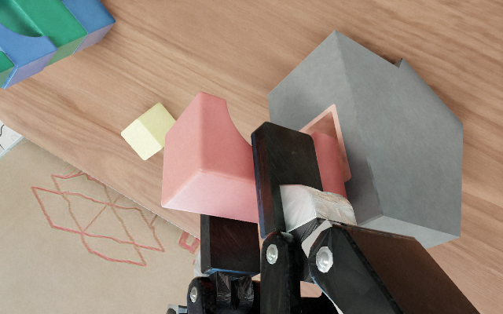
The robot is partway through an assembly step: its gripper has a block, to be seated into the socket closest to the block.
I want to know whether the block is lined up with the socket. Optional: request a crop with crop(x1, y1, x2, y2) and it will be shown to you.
crop(110, 4, 420, 314)
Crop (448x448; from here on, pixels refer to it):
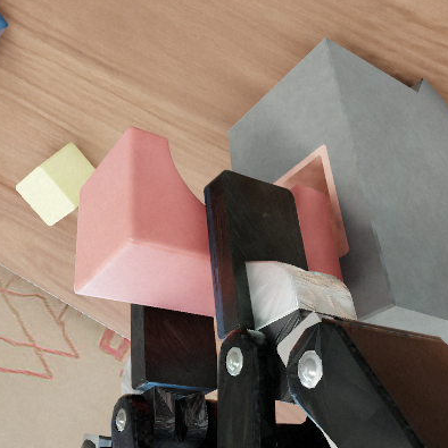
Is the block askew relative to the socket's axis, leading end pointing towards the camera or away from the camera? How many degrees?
0°
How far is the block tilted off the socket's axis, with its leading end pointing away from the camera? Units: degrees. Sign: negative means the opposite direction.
0
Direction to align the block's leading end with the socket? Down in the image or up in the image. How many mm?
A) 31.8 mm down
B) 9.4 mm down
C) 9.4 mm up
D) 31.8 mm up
C
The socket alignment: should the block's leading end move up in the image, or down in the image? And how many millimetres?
Up, 9.4 mm
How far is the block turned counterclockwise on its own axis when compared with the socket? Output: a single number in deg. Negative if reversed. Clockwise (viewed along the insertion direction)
-1
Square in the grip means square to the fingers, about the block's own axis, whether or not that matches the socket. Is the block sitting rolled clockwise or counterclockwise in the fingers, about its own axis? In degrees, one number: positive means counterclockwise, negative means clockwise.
-1
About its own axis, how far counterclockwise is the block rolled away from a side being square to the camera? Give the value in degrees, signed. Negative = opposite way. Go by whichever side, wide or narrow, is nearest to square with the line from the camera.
34
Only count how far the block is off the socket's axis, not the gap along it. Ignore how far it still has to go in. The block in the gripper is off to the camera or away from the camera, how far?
To the camera, 9.5 mm.
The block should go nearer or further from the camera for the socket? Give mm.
Further, 9.5 mm.
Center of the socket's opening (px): (291, 224)
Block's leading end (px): (298, 261)
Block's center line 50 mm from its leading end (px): (139, 220)
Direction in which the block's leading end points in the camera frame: [0.83, 0.23, 0.51]
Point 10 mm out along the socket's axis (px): (266, 215)
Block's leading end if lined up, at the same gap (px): (288, 223)
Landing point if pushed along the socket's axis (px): (302, 262)
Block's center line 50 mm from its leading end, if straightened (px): (141, 213)
